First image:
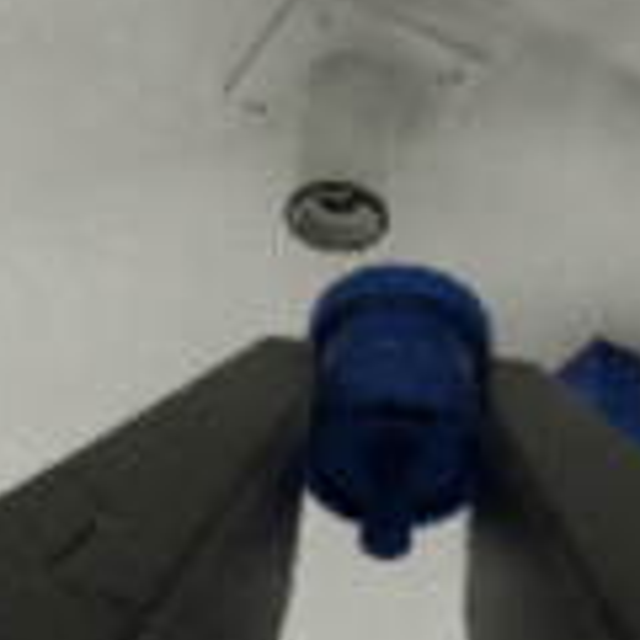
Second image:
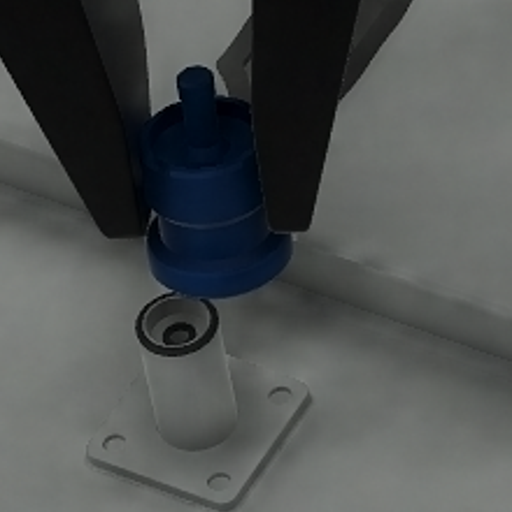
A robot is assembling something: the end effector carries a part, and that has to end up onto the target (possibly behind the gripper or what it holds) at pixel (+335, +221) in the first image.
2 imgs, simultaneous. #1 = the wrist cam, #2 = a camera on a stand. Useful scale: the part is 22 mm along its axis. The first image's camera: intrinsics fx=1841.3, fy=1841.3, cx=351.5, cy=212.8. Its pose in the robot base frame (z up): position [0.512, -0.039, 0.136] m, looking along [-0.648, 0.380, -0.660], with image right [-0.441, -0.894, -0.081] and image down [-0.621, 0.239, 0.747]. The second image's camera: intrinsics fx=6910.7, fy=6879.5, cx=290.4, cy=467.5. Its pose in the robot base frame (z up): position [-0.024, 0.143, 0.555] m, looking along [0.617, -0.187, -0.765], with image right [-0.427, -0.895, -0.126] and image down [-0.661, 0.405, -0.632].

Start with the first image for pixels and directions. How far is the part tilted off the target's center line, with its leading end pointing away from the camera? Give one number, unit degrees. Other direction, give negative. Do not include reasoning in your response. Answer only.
11.1

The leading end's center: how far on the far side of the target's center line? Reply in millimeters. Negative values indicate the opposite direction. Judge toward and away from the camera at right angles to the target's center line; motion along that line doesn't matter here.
1

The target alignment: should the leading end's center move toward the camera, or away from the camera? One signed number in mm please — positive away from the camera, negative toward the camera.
-1

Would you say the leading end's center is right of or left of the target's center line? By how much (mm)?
right, 6 mm
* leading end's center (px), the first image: (400, 331)
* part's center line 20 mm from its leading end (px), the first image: (384, 521)
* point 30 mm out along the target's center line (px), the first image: (298, 541)
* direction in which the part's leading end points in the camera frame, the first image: [0.08, -0.61, 0.79]
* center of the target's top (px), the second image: (176, 321)
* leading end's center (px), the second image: (221, 257)
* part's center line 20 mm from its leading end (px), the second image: (195, 94)
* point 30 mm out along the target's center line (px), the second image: (133, 120)
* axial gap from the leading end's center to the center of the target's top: 10 mm
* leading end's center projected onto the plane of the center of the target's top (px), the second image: (235, 323)
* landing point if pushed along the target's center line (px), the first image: (408, 233)
